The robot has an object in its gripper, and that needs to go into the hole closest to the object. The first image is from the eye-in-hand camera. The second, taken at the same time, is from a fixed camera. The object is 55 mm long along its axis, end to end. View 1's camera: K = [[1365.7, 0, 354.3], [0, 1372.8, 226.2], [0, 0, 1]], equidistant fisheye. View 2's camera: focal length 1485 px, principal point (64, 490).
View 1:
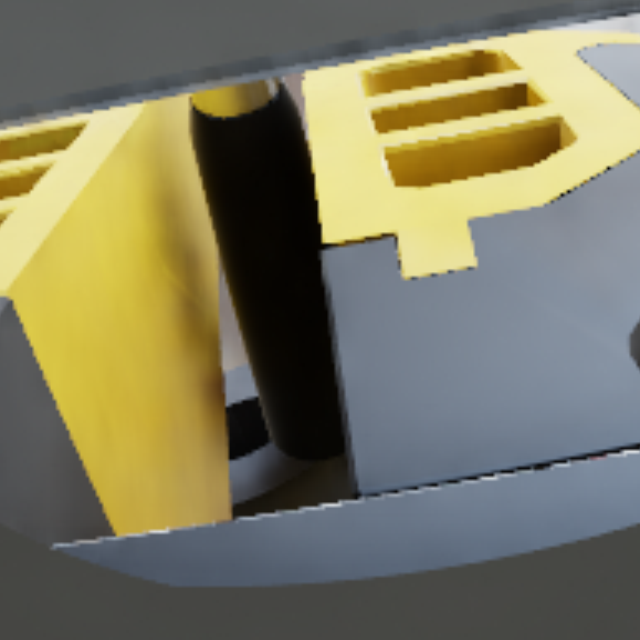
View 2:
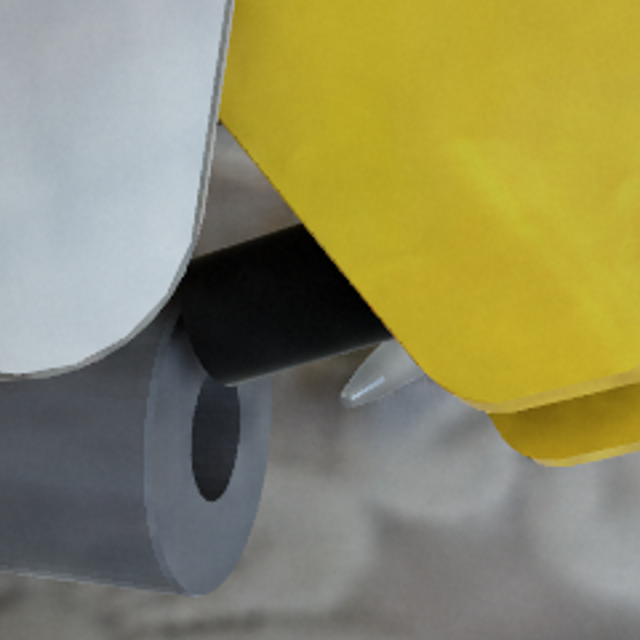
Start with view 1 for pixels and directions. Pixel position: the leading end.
(318, 420)
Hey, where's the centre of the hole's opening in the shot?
(238, 429)
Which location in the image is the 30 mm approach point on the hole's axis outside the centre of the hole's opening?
(124, 180)
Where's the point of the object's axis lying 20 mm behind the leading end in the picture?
(279, 270)
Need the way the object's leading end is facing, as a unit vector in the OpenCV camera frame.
[0.15, 0.76, 0.63]
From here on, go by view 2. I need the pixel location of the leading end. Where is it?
(214, 321)
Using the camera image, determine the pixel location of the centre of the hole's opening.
(217, 433)
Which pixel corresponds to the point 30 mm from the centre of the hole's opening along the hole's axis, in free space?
(582, 462)
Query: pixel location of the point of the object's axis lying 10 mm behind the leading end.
(328, 286)
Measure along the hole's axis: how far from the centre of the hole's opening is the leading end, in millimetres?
2.2 mm
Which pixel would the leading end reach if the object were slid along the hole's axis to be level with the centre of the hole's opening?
(189, 320)
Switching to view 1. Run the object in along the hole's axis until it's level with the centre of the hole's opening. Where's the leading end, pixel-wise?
(325, 438)
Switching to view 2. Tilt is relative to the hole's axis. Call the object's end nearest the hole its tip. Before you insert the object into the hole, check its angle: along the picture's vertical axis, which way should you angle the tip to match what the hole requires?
Up
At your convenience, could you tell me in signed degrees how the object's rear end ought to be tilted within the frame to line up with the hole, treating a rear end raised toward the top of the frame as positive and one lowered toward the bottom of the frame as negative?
-17°
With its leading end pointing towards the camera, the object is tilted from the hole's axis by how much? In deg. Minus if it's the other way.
-6
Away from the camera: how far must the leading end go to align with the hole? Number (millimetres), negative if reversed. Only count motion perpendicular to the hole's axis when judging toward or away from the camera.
7.9
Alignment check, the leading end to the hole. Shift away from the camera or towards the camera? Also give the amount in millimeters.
7.9 mm away
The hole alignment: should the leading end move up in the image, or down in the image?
down
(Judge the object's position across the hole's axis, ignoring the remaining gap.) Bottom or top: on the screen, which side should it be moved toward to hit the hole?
bottom
